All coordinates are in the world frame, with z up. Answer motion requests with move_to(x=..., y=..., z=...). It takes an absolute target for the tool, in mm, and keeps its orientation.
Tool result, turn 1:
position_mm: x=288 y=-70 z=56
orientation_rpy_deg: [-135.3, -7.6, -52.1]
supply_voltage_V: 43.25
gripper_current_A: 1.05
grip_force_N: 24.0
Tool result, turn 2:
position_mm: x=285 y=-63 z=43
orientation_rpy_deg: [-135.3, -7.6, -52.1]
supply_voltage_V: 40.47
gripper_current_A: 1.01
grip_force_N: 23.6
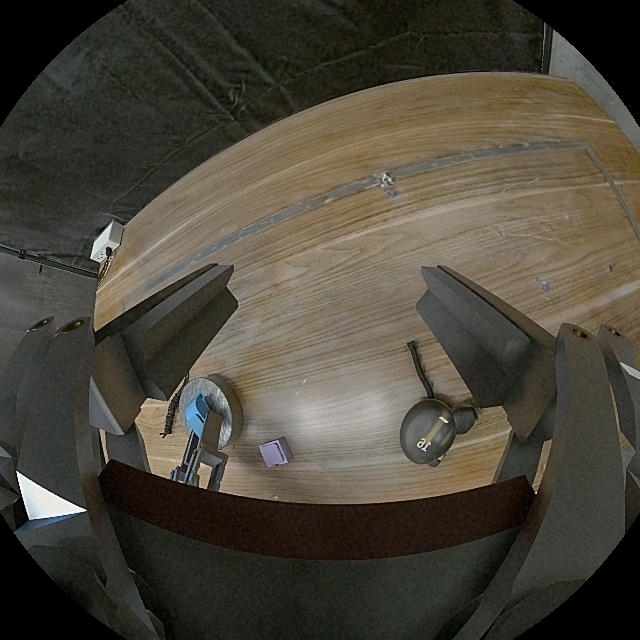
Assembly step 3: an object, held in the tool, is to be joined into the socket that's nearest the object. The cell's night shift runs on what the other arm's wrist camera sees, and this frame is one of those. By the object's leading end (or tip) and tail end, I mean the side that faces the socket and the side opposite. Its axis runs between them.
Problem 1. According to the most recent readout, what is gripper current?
1.01 A
